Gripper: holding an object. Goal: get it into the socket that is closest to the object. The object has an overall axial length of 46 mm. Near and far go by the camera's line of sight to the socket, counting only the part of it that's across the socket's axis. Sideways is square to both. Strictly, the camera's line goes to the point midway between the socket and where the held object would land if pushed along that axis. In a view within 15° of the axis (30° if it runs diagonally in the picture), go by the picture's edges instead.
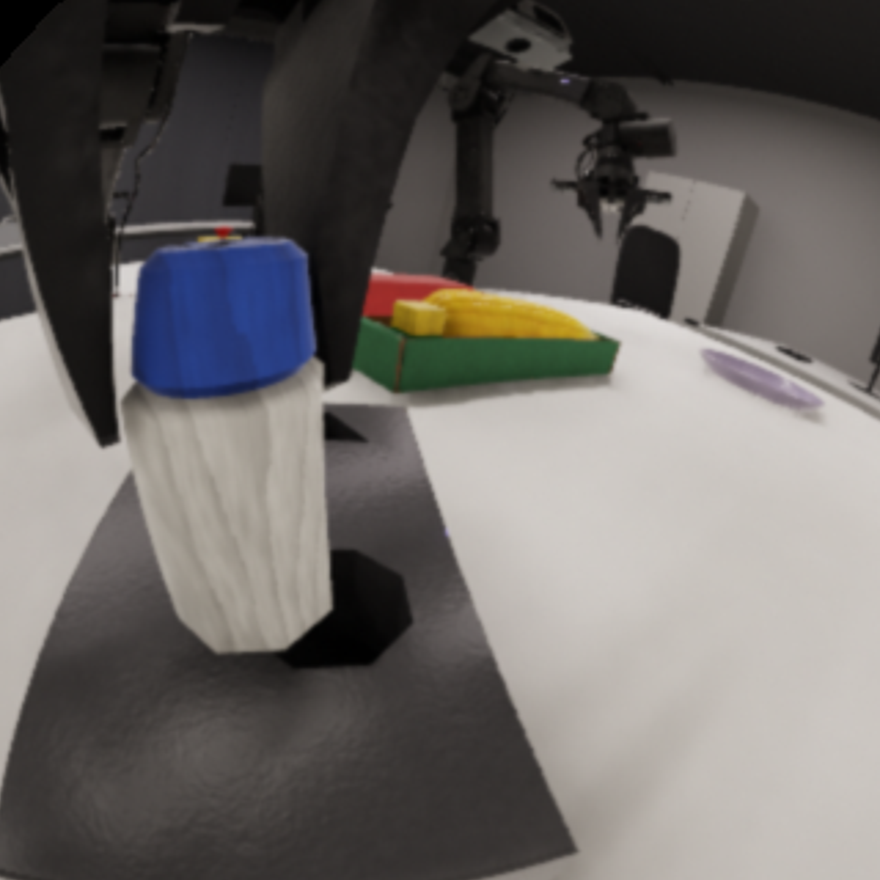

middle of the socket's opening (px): (327, 601)
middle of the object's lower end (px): (257, 598)
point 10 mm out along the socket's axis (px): (325, 554)
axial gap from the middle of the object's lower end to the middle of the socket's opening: 0.0086 m
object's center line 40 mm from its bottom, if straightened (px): (242, 300)
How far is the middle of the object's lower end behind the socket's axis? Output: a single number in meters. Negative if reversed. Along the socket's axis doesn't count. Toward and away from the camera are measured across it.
-0.0069
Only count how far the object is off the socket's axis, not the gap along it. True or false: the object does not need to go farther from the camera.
False
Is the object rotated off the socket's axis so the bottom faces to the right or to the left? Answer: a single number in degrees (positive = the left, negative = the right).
-3
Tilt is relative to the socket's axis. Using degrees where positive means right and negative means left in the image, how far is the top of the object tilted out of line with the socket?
-3°
